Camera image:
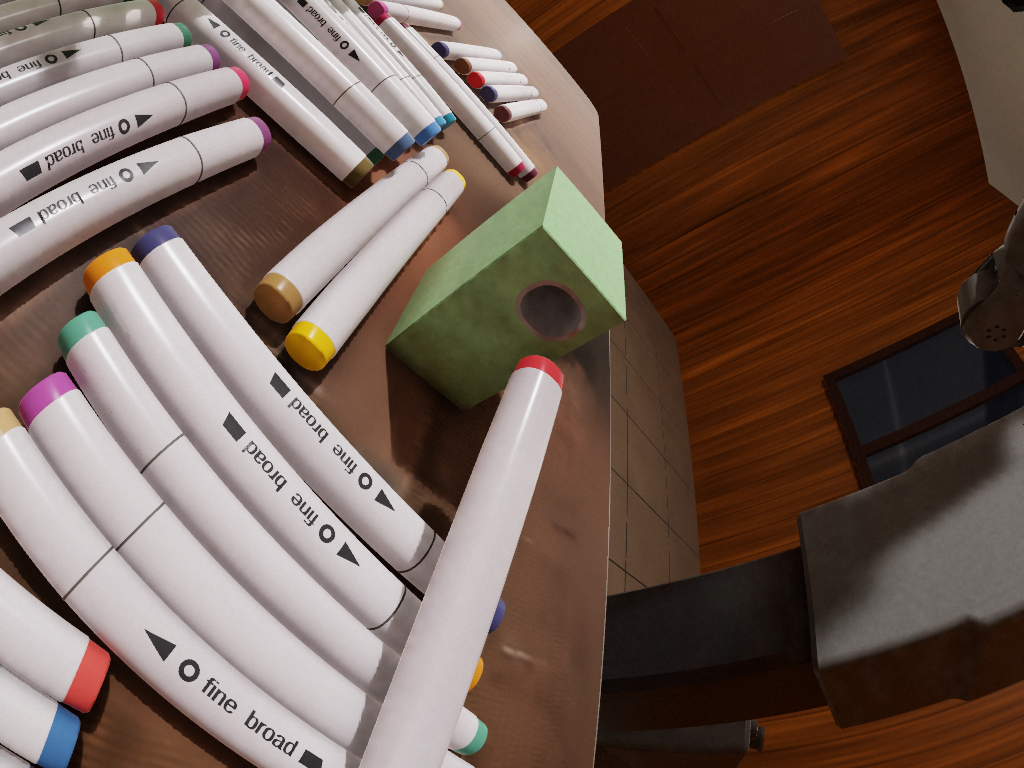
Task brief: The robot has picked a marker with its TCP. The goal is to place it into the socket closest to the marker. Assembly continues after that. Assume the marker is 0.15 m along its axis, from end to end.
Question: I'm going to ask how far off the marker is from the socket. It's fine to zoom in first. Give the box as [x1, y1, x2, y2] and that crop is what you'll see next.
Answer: [350, 110, 740, 500]
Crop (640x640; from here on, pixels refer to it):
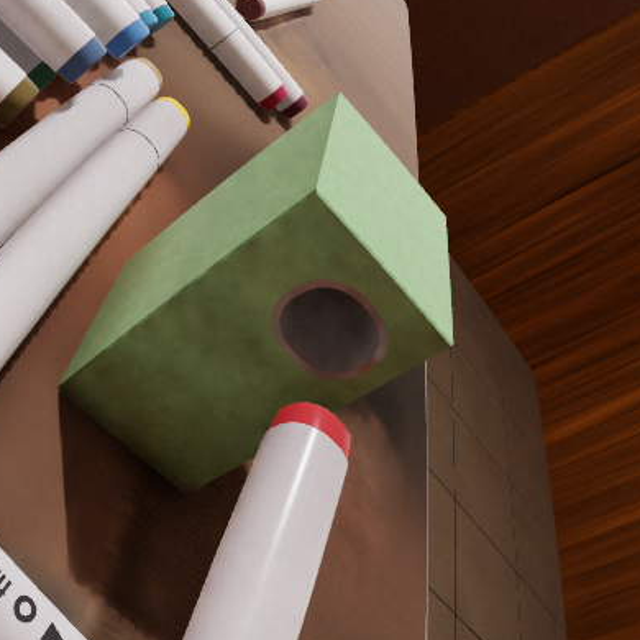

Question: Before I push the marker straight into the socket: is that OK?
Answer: Not yet. Tilt the marker's back end 7° right and 10° closer to the camera, pivoting on its leading end. Shift the marker 7.8 mm closer to the camera. Then slide it straight in.

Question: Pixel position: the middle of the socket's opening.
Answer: [329, 331]

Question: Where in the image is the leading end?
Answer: [314, 427]

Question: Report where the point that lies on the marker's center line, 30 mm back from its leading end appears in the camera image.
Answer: [264, 573]

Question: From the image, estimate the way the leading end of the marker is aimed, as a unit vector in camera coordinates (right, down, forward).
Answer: [0.29, -0.77, 0.57]

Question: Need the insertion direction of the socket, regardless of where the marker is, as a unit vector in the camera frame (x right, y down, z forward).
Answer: [0.15, -0.69, 0.71]

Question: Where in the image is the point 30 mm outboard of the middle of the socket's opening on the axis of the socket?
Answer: [312, 440]

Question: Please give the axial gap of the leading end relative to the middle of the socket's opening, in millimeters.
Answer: 18.4 mm

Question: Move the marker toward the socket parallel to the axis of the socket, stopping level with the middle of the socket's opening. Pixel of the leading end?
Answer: [324, 364]

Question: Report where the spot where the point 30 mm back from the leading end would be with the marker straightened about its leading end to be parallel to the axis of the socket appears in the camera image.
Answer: [291, 561]
